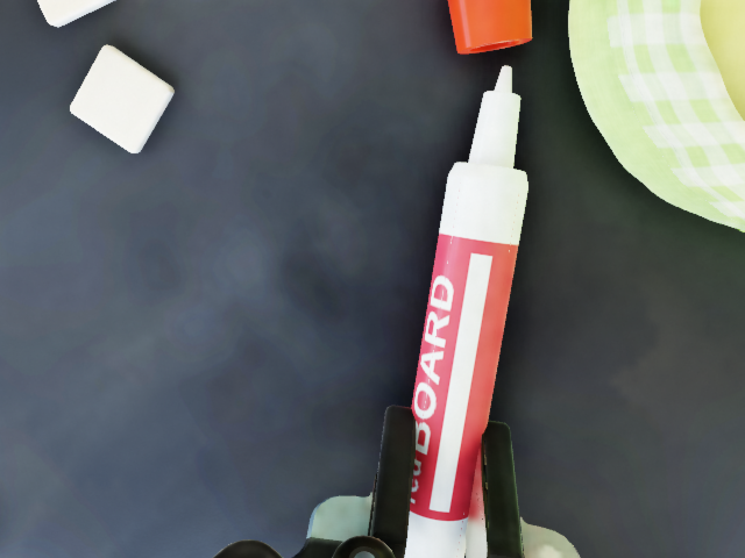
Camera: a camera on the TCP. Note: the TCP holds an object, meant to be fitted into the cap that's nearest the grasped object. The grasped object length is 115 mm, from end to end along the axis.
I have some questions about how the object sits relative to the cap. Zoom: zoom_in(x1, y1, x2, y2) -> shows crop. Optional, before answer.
zoom_in(400, 10, 590, 200)
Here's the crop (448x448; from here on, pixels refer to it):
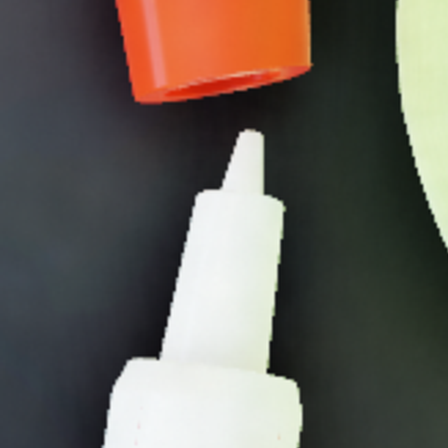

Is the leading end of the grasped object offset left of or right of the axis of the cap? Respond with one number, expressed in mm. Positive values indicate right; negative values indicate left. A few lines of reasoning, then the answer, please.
Leading end at (251, 132), cap at (221, 85)
Gap along the axis ≈ 4.6 mm
Pushed straight in, it lands at (245, 80)
Its miss has a component of 24.5 px right
Scale that way ≈ 11.15 px/mm
Offset = 24.5 / 11.15 = 2.2 mm
So: 2.2

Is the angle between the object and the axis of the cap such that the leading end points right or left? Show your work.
Leading end at (251, 132)
20 mm back along its center line: (215, 348)
If it were straight, that would be at (275, 348)
The difference has a component of 59.1 px left
At about 10.8 px/mm, that's 59.1 / 10.8 = 5.5 mm
Its tail end leans asin(5.5 / 20) = 16° that way, so its leading end points right
So: Right

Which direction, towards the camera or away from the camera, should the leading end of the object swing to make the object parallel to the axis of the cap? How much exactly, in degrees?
9° towards
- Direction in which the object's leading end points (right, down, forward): [0.14, -0.98, -0.12]
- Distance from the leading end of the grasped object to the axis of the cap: 2.2 mm
